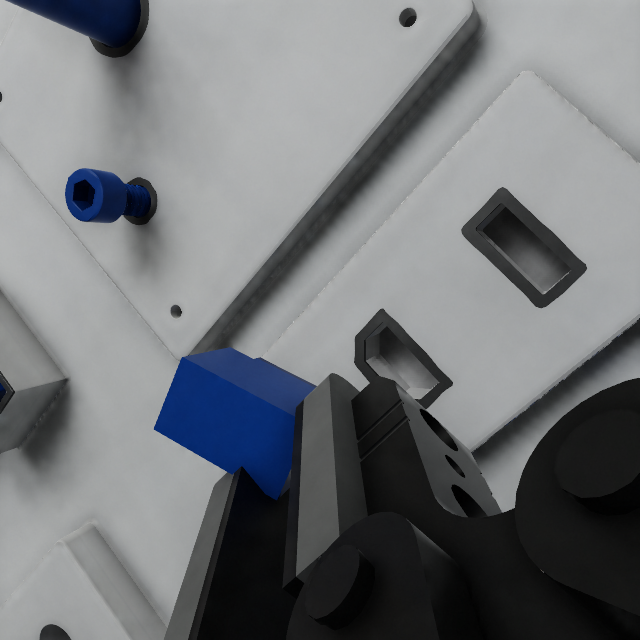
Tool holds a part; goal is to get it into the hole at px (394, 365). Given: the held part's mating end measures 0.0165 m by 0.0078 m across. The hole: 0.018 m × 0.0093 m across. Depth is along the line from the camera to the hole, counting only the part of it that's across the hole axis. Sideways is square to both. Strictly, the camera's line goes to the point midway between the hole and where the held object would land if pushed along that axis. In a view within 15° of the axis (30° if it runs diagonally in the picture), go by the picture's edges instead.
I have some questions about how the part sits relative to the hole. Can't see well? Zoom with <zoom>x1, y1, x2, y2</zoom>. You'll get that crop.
<zoom>210, 160, 560, 510</zoom>
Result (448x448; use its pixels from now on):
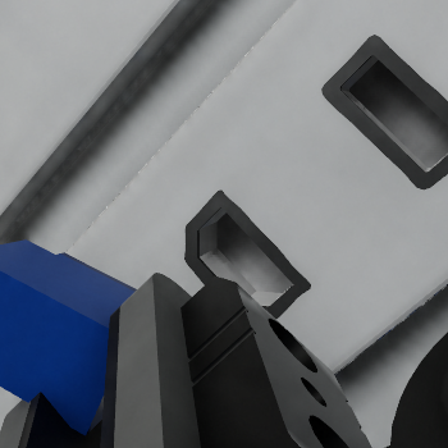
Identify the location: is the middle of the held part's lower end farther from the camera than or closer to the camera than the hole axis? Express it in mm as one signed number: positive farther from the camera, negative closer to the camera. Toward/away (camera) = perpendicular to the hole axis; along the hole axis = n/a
8.9
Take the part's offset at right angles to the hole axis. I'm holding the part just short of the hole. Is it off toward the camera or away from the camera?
It's off away from the camera.
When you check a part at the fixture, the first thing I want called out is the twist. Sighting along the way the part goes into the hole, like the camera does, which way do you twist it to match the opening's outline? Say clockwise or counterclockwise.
clockwise
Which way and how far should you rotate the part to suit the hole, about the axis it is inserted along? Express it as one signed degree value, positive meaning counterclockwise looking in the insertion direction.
-22°
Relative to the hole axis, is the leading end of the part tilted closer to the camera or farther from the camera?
farther
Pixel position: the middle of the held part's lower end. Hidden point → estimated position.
(102, 301)
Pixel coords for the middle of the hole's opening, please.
(236, 263)
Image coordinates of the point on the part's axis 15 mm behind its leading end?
(61, 322)
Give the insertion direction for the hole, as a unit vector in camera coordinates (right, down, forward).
[0.41, -0.12, 0.90]
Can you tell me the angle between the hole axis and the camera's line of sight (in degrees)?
20
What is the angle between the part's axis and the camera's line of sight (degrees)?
22
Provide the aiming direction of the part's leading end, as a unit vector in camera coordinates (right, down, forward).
[0.28, -0.04, 0.96]
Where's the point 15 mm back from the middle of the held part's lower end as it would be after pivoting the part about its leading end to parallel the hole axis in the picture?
(46, 330)
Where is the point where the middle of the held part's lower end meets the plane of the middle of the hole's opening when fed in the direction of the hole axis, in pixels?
(181, 260)
